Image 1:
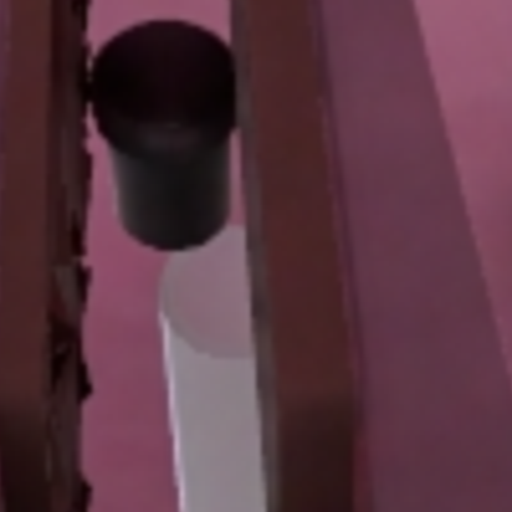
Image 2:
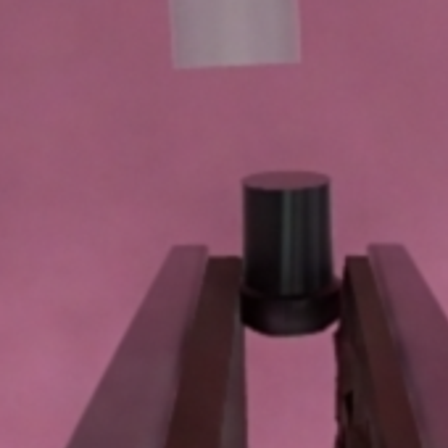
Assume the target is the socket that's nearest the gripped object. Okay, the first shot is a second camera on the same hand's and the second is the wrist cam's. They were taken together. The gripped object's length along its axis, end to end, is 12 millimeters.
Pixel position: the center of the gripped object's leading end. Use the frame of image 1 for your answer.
(174, 203)

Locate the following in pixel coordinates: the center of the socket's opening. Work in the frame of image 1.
(235, 291)

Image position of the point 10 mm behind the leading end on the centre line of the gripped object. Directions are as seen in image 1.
(164, 87)

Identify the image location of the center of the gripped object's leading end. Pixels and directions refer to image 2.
(285, 179)

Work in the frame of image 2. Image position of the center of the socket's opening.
(236, 64)

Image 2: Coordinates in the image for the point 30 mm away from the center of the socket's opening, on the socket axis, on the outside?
(255, 427)

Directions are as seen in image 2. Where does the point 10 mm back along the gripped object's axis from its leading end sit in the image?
(289, 299)

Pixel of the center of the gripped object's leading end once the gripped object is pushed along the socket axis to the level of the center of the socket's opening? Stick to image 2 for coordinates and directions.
(280, 62)

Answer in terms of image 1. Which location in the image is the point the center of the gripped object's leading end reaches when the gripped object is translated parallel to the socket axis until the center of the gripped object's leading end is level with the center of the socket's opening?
(182, 291)

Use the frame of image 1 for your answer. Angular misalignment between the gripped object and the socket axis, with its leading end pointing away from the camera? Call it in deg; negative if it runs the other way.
-3.6

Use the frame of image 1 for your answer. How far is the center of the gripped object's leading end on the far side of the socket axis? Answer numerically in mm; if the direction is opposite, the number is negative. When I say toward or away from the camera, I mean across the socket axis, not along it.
+0.2
